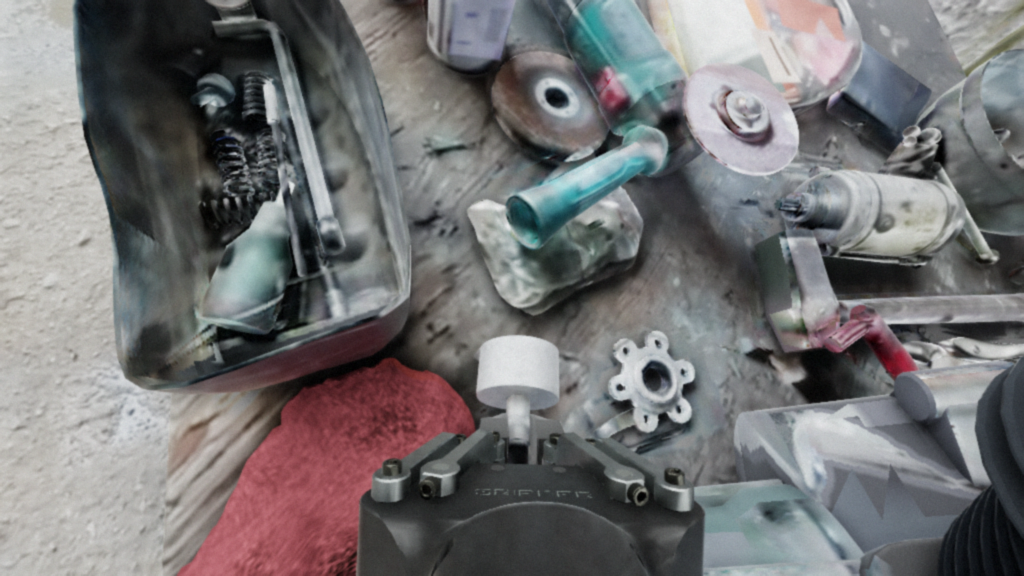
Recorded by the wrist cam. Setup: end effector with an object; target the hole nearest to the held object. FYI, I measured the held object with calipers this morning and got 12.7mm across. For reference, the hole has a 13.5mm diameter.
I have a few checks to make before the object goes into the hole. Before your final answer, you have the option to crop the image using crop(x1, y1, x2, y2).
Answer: crop(420, 340, 560, 480)
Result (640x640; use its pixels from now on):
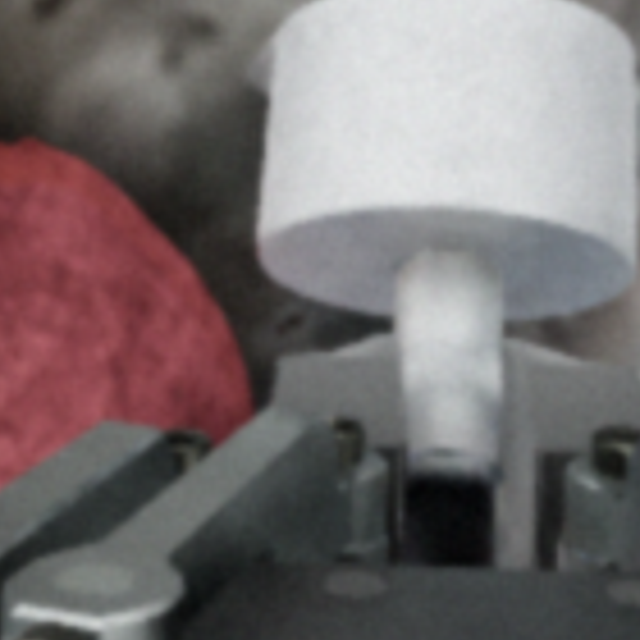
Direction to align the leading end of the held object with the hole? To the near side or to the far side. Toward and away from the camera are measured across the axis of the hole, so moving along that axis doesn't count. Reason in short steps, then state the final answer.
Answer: Leading end at (449, 269), hole at (445, 269)
Gap along the axis ≈ 1.5 mm
Pushed straight in, it lands at (449, 257)
Its miss has a component of 11.8 px to the near side
Scale that way ≈ 2.47 px/mm
Offset = 11.8 / 2.47 = 4.8 mm
Answer: Far side
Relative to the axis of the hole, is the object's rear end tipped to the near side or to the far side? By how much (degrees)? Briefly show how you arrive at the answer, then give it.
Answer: If it were straight, the object would be seen about 73° from end-on
It's seen about 57° from end-on
Its rear end leans 73 - 57 = 16° to the near side, so its leading end points to the far side
Answer: 16° to the near side
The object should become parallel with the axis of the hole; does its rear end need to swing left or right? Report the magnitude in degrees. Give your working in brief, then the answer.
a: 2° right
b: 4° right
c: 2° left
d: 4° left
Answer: Leading end at (449, 269)
30 mm back along its center line: (447, 503)
If it were straight, that would be at (438, 528)
The difference has a component of 7.4 px right
At about 8.87 px/mm, that's 7.4 / 8.87 = 0.8 mm
Its rear end leans asin(0.8 / 30) = 2° that way, so its leading end points left
Answer: c
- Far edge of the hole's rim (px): (445, 285)
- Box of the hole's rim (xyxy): [392, 252, 499, 285]
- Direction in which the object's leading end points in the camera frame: [0.02, -0.66, 0.75]
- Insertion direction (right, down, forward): [0.05, -0.85, 0.53]
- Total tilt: 16°
